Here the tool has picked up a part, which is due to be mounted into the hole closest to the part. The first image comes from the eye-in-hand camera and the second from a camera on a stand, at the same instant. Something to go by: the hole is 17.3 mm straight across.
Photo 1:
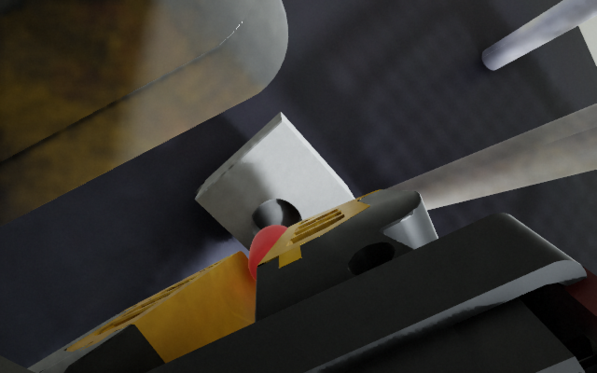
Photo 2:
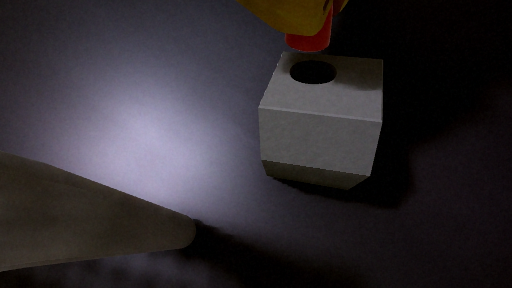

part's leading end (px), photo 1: (276,248)
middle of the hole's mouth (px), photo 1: (276,223)
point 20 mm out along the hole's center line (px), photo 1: (276,248)
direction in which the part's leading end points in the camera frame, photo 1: [-0.01, -0.23, 0.97]
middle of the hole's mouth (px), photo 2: (313,71)
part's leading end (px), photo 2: (306,41)
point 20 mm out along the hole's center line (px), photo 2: (316,18)
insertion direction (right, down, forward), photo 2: [0.05, 0.75, 0.66]
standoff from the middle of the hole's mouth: 10.1 mm
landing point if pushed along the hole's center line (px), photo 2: (305,66)
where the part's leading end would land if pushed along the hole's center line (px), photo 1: (276,235)
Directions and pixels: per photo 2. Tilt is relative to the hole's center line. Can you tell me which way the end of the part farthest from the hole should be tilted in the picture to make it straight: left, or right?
Left
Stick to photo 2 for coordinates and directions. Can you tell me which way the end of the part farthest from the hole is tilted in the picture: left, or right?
Right
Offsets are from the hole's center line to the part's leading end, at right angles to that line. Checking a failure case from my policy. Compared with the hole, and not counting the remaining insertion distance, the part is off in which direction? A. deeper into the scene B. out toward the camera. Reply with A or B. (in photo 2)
A
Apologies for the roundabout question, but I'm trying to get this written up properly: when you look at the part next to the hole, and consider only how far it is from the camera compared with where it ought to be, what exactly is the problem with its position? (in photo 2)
It's too far from the camera
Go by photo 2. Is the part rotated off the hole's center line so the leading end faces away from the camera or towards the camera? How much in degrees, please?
0°
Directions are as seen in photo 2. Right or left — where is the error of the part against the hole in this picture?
Left
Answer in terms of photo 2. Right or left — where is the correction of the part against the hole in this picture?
Right
